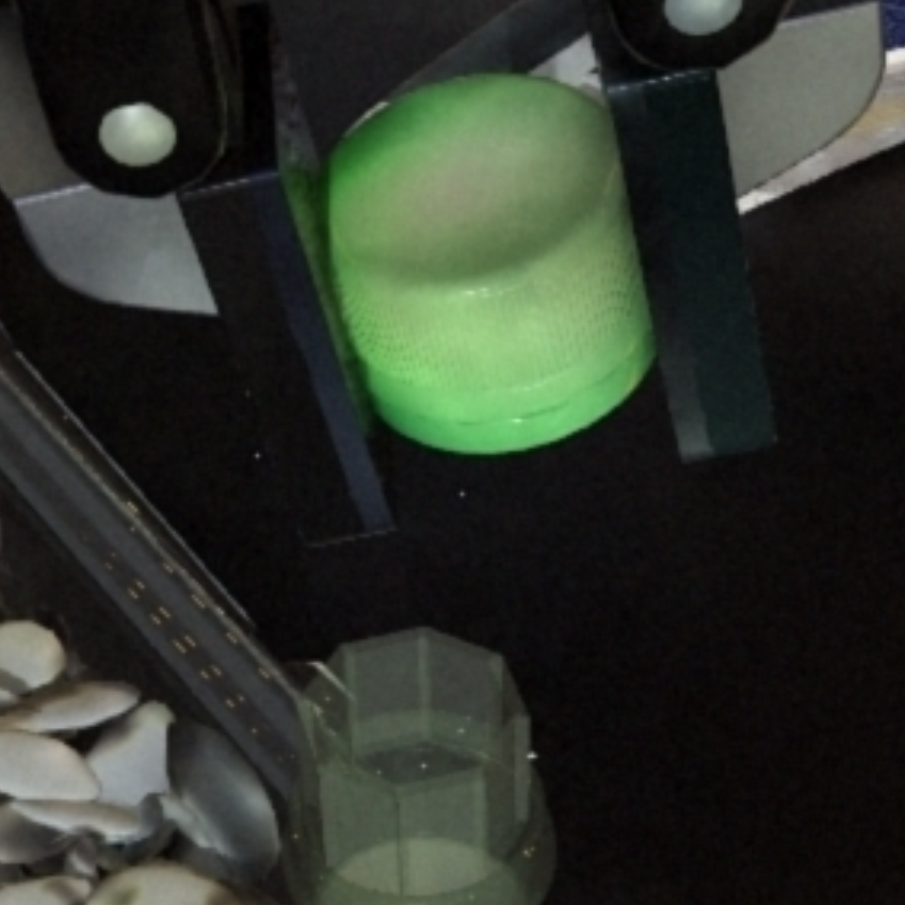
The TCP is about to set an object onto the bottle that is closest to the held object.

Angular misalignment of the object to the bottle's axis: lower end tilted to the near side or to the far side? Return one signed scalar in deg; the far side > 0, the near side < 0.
7
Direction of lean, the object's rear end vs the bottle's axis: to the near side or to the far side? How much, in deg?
near side, 7°
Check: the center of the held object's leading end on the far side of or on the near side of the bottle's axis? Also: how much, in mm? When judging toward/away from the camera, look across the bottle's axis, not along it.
far side, 6.8 mm
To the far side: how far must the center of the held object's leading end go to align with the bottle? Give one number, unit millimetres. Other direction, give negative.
-6.8
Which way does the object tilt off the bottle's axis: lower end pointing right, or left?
right
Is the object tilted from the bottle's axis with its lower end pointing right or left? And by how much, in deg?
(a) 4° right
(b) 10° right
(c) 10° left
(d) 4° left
b
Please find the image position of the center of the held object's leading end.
[508, 338]
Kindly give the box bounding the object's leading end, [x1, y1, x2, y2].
[357, 230, 663, 455]
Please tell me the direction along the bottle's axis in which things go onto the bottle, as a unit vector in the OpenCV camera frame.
[0.07, 0.74, 0.67]
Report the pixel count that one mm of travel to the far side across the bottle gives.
8.3
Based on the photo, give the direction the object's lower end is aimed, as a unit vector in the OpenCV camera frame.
[0.25, 0.64, 0.73]
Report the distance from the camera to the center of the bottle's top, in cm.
21.6 cm
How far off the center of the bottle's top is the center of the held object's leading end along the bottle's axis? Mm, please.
36.3 mm
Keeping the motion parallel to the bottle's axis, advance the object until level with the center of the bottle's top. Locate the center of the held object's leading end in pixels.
[509, 652]
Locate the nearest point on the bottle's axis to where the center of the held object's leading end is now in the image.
[397, 395]
